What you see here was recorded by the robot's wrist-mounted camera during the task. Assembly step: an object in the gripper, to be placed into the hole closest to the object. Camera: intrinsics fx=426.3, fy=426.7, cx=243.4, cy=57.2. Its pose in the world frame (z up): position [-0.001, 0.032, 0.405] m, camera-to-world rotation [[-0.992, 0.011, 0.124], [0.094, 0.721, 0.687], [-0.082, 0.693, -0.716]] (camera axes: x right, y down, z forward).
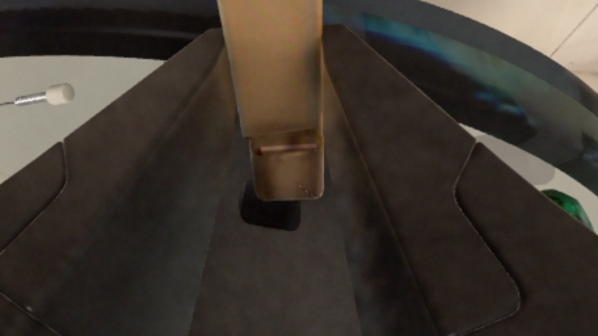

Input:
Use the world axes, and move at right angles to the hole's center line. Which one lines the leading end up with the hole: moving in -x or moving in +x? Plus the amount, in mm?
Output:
0.5 mm +x
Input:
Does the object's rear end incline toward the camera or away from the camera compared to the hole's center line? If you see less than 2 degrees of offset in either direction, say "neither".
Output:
neither
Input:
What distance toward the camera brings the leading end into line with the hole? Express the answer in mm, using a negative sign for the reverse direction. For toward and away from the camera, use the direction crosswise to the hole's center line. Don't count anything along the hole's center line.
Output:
-9.8
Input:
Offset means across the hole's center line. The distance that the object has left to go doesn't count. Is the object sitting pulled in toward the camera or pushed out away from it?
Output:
Pulled in toward the camera, 9.8 mm.
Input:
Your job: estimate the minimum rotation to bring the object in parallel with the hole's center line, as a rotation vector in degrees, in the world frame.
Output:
[-4, 1, -12]
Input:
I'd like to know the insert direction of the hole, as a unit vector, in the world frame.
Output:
[0.18, 0.98, 0.00]
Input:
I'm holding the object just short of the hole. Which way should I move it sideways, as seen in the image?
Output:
Left.
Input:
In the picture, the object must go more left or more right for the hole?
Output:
More left
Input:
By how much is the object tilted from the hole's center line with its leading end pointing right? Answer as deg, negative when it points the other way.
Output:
12.7
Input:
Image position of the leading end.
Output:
[288, 182]
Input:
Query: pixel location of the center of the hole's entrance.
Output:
[269, 203]
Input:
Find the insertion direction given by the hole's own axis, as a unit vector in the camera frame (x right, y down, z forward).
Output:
[-0.09, 0.71, 0.70]
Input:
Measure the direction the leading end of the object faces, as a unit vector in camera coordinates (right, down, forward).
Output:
[0.12, 0.76, 0.63]
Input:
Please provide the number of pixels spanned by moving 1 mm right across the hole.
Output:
3.5
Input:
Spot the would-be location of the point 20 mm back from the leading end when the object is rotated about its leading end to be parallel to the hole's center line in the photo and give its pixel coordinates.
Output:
[305, 129]
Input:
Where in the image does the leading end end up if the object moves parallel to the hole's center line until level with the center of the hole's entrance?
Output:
[270, 238]
